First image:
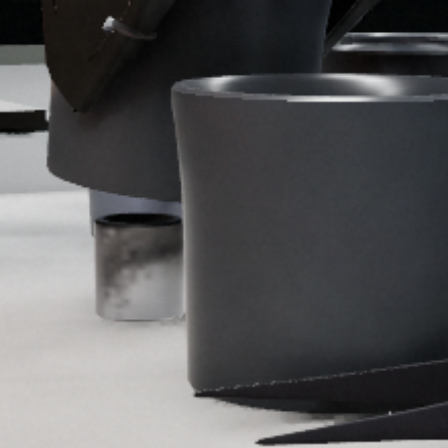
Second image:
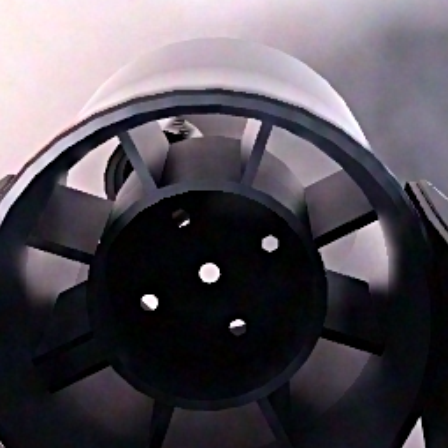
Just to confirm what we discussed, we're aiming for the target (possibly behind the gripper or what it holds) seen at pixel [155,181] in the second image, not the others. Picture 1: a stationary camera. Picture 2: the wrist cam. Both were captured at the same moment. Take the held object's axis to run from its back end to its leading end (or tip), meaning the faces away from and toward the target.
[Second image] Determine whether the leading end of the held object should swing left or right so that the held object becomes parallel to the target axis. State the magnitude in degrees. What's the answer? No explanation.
right, 1 deg

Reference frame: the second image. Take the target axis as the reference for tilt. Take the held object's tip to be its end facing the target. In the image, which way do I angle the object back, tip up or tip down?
Tip down

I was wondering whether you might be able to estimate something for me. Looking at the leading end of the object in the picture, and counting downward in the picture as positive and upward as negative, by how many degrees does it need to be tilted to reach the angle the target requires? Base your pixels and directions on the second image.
+7°

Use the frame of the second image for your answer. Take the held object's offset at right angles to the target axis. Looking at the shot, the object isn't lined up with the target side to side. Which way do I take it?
Left

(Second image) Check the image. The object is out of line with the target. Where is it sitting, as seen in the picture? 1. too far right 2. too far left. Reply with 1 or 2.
1

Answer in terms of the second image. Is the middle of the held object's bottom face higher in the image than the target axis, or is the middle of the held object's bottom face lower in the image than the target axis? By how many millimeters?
0 mm
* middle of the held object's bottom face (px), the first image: (177, 178)
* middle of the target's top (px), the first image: (139, 218)
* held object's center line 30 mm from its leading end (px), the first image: (190, 29)
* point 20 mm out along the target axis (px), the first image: (137, 117)
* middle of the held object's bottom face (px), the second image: (216, 192)
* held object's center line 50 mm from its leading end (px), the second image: (204, 327)
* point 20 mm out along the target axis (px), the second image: (141, 206)
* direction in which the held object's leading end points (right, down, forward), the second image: [-0.03, -0.12, 0.99]
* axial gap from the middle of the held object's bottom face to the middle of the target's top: 7 mm
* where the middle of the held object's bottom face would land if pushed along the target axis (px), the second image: (218, 183)
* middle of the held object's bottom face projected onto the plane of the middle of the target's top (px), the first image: (177, 212)
